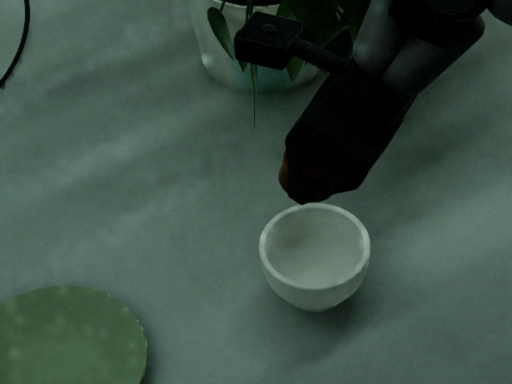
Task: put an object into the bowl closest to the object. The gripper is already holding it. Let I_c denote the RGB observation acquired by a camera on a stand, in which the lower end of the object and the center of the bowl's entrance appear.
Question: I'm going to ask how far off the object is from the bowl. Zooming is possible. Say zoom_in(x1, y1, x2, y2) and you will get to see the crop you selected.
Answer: zoom_in(200, 110, 460, 370)
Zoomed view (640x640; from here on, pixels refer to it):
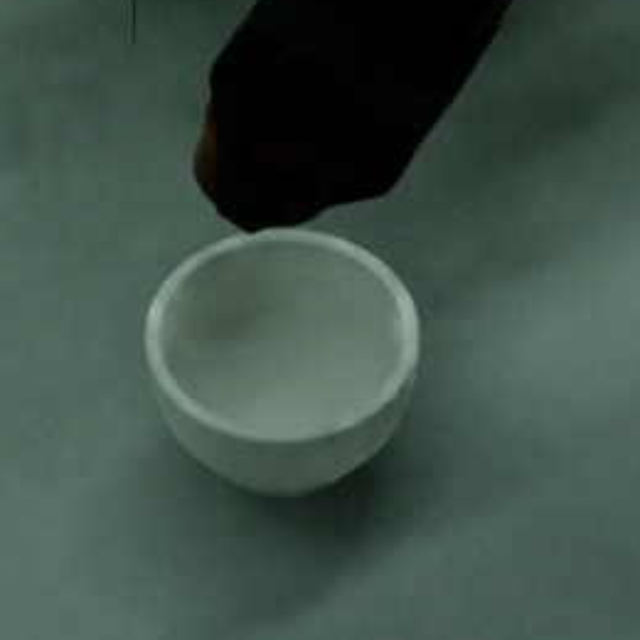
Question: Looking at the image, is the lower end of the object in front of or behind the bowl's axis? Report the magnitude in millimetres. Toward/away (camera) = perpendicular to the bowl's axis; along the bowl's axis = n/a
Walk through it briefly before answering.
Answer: Lower end at (263, 176), bowl at (282, 331)
Gap along the axis ≈ 111.9 mm
Pushed straight in, it lands at (268, 386)
Its miss has a component of 54.6 px toward the viewer
Scale that way ≈ 2.23 px/mm
Offset = 54.6 / 2.23 = 24.5 mm
Final answer: in front, 24.5 mm
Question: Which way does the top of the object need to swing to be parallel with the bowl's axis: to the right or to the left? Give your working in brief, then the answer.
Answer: Lower end at (263, 176)
20 mm back along its center line: (275, 134)
If it were straight, that would be at (262, 136)
The difference has a component of 13.4 px to the right
At about 3.07 px/mm, that's 13.4 / 3.07 = 4.4 mm
Its top leans asin(4.4 / 20) = 13° that way, so its lower end points to the left
Final answer: left
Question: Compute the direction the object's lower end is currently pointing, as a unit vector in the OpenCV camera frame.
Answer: [-0.18, 0.68, 0.71]
